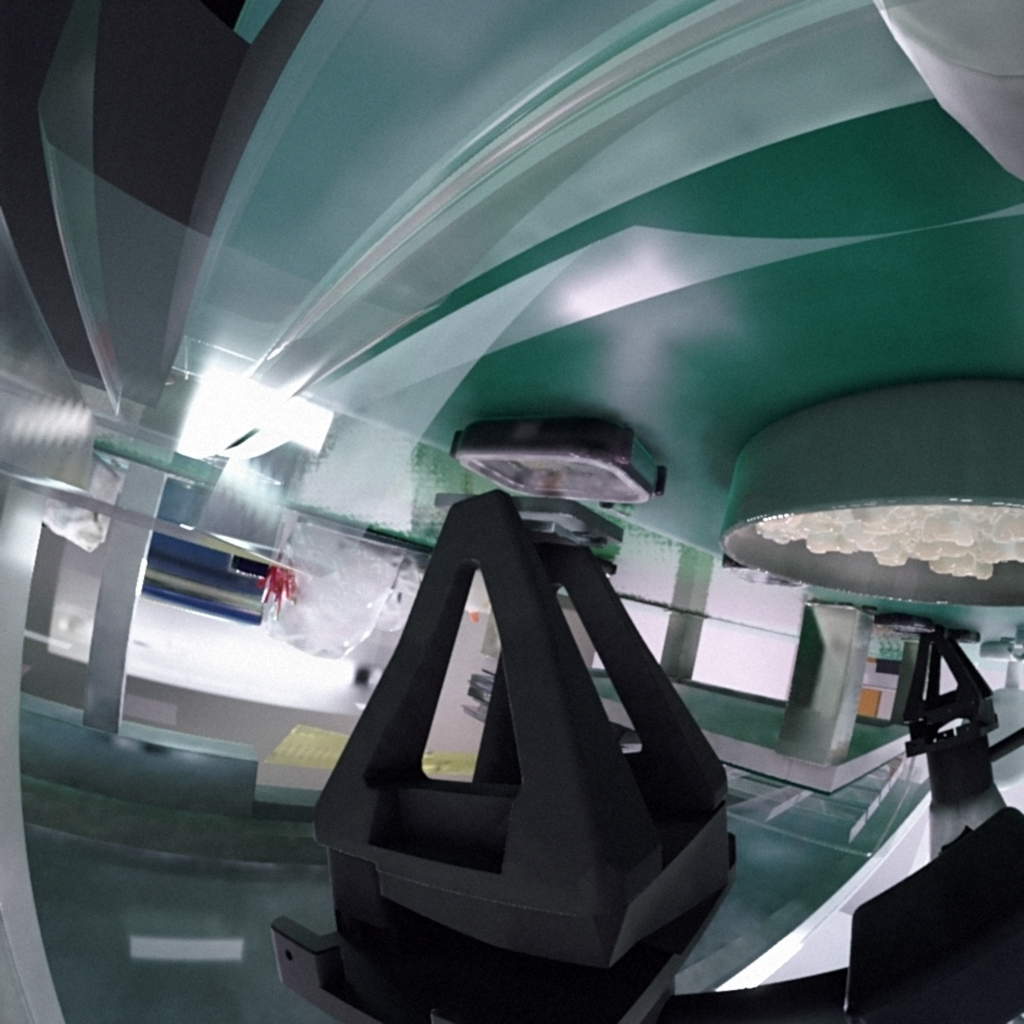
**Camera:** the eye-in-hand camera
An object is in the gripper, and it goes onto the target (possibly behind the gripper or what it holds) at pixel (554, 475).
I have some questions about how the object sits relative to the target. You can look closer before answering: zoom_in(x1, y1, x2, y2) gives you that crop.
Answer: zoom_in(360, 330, 700, 670)
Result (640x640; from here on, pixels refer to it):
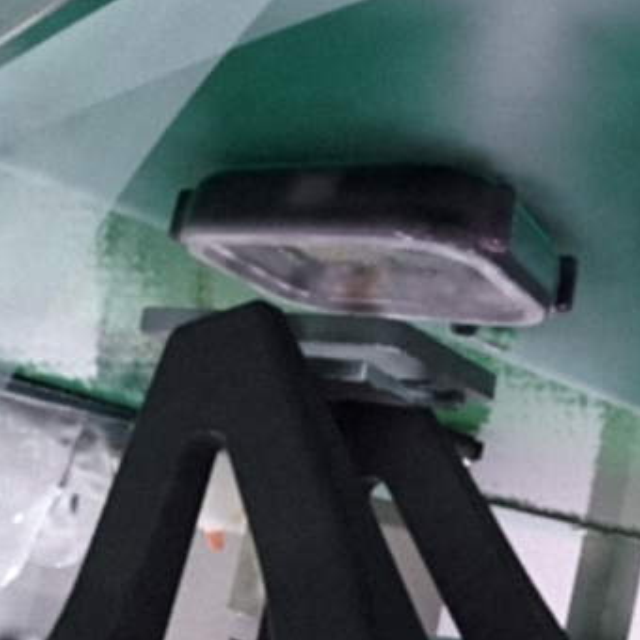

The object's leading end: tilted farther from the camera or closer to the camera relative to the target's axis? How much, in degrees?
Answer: 0.3° farther

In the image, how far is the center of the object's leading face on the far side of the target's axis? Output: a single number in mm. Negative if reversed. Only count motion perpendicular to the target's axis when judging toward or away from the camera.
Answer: -2.8

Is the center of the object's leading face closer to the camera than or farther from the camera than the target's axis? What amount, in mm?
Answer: 2.8 mm closer

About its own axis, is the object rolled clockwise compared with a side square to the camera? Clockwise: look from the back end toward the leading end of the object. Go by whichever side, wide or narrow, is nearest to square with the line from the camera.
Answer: no
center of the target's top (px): [366, 273]
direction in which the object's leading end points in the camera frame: [0.19, -0.97, 0.18]
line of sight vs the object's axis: 79.5°
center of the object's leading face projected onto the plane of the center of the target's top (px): [338, 261]
